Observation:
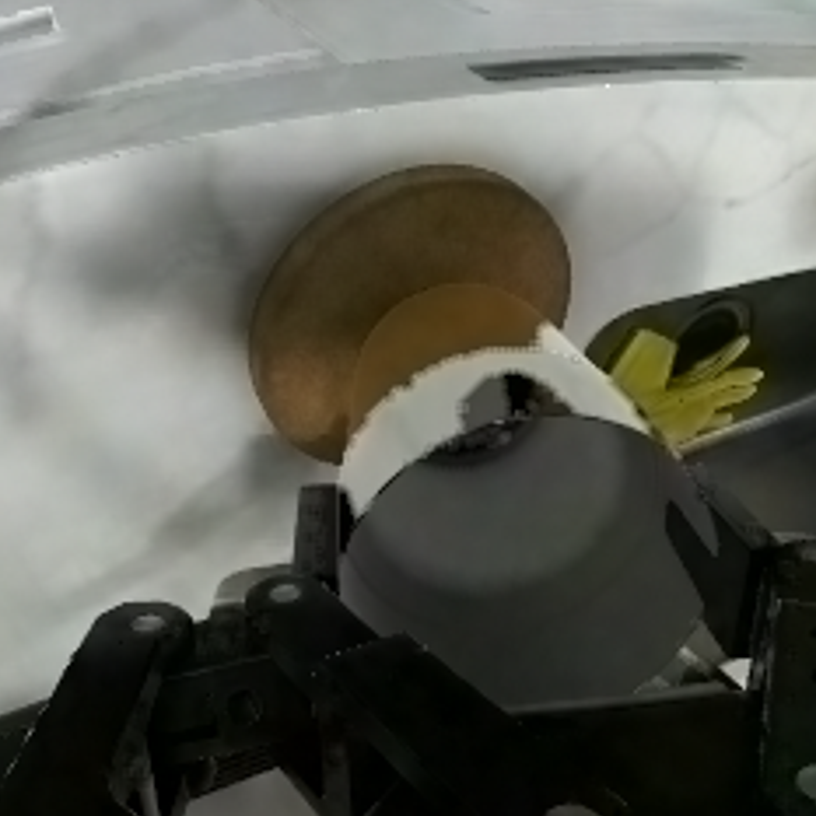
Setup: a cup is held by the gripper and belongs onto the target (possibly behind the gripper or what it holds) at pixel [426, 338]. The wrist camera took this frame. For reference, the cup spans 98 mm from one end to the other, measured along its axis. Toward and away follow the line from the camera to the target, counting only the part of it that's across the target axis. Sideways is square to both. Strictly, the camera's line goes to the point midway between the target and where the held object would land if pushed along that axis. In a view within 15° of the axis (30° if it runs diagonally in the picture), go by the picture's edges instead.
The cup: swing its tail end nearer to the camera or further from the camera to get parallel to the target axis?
Further
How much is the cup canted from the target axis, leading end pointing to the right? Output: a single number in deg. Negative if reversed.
7
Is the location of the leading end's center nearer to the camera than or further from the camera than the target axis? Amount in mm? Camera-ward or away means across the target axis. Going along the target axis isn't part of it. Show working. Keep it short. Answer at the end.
Leading end at [457, 375], target at [426, 338]
Gap along the axis ≈ 18.6 mm
Pushed straight on, it lands at [426, 337]
Its miss has a component of 0.6 px nearer to the camera
Scale that way ≈ 2.51 px/mm
Offset = 0.6 / 2.51 = 0.2 mm
Answer: Nearer, 0.2 mm
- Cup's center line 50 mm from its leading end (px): [487, 462]
